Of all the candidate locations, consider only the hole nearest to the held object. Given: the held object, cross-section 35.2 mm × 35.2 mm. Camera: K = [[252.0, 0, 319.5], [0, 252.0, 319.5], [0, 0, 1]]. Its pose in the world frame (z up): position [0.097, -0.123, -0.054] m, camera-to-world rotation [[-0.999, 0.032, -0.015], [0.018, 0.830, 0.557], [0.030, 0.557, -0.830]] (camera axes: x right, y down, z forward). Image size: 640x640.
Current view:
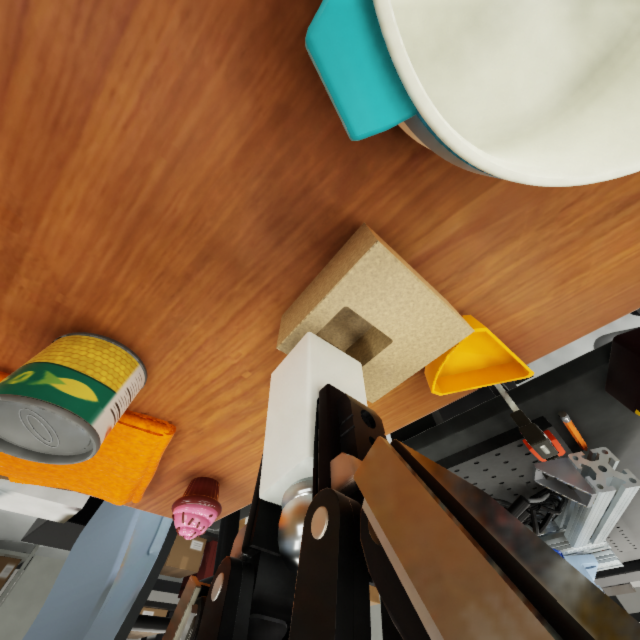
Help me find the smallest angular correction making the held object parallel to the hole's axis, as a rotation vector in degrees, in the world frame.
[-4, 0, 0]

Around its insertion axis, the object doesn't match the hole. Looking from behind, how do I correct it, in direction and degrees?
Clockwise by 2°

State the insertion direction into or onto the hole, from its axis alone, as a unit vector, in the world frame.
[0.00, 0.00, -1.00]

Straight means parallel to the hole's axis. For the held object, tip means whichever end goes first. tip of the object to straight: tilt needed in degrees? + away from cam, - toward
-4°

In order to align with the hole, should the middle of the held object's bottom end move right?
yes

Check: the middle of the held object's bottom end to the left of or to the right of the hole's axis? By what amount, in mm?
left, 18.4 mm

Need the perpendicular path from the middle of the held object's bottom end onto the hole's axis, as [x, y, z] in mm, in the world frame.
[-18.0, -5.1, 0.0]

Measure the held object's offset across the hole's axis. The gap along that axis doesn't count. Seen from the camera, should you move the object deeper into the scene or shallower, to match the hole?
Shallower

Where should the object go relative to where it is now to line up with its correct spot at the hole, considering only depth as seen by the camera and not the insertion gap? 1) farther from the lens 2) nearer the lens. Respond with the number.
2

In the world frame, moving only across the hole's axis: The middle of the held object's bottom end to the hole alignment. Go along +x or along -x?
-x
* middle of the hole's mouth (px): (347, 345)
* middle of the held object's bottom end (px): (315, 368)
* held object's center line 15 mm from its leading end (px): (316, 389)
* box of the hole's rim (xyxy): [300, 305, 394, 377]
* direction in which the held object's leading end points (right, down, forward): [-0.03, -0.50, 0.87]
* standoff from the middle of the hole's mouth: 12.1 mm
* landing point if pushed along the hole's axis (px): (315, 353)
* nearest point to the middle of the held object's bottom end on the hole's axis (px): (349, 360)
